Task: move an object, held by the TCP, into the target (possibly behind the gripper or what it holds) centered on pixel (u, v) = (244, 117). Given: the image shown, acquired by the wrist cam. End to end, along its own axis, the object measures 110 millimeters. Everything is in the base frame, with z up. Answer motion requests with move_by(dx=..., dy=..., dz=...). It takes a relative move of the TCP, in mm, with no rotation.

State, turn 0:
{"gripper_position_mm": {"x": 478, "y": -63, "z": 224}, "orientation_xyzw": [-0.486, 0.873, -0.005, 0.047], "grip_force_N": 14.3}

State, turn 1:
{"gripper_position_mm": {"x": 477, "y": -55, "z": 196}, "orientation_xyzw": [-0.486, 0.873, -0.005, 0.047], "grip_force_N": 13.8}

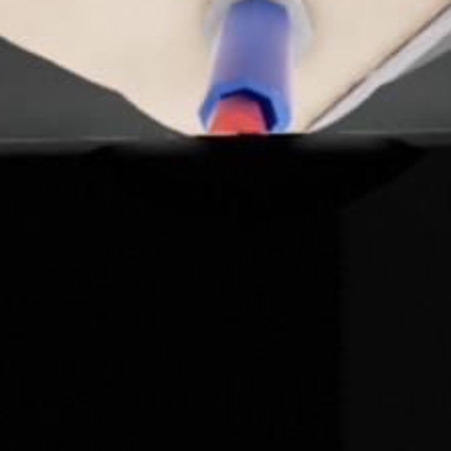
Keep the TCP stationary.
move_by(dx=0, dy=0, dz=0)
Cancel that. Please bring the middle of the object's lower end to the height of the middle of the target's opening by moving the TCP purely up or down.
move_by(dx=0, dy=0, dz=-3)
